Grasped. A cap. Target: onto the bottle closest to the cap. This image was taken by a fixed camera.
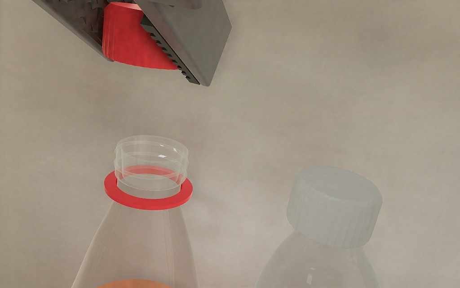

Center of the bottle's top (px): (153, 148)
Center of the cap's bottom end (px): (148, 59)
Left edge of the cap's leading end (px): (102, 52)
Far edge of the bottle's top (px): (154, 135)
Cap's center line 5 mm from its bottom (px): (150, 44)
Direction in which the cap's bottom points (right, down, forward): [-0.16, 0.93, 0.34]
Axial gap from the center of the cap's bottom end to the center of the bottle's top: 30 mm
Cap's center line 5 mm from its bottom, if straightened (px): (150, 44)
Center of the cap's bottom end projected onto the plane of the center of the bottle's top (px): (140, 142)
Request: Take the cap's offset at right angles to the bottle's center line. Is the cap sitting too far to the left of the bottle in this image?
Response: Yes
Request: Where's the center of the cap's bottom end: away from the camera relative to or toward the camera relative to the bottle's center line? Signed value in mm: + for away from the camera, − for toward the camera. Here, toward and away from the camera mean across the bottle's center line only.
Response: 4
